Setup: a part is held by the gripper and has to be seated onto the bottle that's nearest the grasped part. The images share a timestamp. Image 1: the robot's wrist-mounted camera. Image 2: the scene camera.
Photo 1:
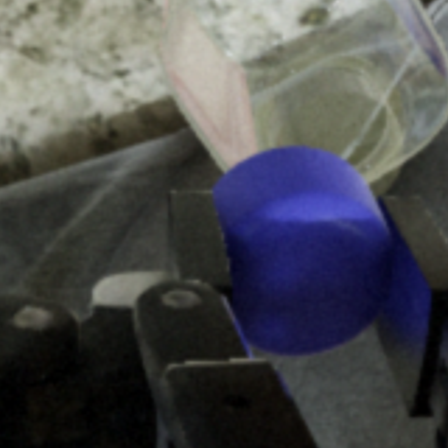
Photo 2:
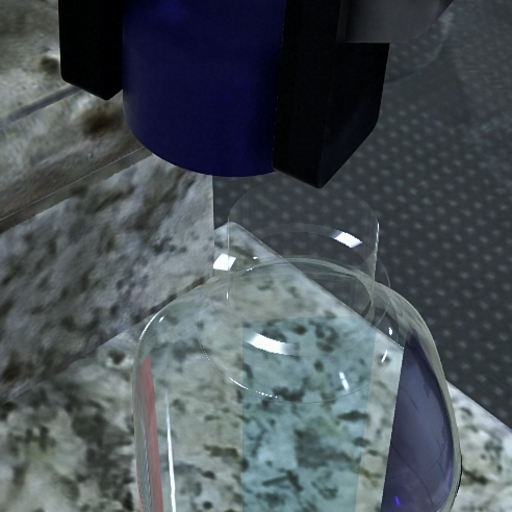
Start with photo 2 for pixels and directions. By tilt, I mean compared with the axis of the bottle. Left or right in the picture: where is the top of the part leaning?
Right
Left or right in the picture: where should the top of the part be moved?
Left
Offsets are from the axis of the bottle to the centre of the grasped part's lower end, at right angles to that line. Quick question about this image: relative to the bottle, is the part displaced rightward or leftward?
It's displaced leftward.
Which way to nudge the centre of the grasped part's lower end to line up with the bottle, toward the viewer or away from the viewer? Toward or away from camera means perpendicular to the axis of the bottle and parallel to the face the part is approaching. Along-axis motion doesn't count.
toward
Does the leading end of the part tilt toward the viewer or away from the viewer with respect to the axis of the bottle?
away
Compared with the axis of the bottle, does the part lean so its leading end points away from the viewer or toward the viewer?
away
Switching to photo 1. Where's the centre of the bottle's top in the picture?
(339, 154)
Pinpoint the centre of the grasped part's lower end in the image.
(287, 227)
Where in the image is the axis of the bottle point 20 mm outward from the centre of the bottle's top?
(354, 199)
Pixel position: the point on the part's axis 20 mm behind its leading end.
(307, 289)
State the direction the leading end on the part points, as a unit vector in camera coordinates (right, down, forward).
[-0.06, -0.37, 0.93]
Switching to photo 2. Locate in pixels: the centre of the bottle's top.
(303, 226)
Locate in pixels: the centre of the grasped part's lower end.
(227, 108)
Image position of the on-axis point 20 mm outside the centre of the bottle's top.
(307, 131)
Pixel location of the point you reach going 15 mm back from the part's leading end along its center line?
(231, 28)
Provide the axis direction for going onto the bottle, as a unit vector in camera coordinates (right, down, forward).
[-0.11, 0.70, 0.71]
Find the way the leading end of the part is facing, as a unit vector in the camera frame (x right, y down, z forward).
[-0.16, 0.65, 0.74]
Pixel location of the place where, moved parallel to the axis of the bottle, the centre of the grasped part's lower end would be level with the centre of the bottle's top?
(229, 218)
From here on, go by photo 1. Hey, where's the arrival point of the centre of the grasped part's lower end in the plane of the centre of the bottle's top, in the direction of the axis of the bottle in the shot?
(278, 173)
